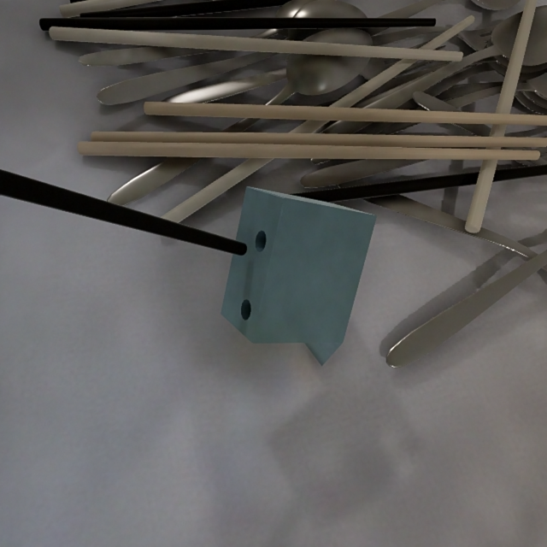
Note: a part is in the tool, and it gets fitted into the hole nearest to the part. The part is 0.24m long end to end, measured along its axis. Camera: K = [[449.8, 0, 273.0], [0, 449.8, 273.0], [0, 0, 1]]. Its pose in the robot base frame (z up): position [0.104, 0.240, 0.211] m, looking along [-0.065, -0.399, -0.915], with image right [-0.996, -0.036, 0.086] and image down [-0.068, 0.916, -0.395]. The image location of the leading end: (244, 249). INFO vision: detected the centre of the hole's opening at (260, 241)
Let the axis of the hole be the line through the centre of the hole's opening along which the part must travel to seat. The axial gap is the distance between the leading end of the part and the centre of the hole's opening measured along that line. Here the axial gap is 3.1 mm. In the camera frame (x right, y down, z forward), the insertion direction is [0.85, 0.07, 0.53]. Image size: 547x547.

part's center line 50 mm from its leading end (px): (99, 209)
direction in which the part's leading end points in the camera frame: [0.73, 0.18, 0.66]
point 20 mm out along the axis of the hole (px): (205, 234)
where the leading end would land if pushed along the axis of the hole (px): (252, 250)
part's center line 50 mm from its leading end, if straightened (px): (87, 231)
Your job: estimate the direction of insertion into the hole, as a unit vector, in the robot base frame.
[-0.88, -0.17, -0.44]
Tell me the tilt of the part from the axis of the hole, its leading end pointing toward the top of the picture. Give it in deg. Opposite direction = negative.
-7.2
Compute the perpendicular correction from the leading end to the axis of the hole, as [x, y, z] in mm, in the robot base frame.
[-2.5, -1.0, 5.5]
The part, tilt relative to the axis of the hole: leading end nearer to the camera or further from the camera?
further
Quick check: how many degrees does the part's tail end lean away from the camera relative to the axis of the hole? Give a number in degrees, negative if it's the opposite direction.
-9.3
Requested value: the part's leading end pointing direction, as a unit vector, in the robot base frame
[-0.78, -0.13, -0.61]
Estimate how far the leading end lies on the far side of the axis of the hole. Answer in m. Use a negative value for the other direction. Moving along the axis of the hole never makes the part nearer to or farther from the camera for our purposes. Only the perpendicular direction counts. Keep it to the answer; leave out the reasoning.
0.005
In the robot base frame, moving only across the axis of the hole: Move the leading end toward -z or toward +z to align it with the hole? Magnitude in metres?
+z, 0.005 m
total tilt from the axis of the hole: 11.7°
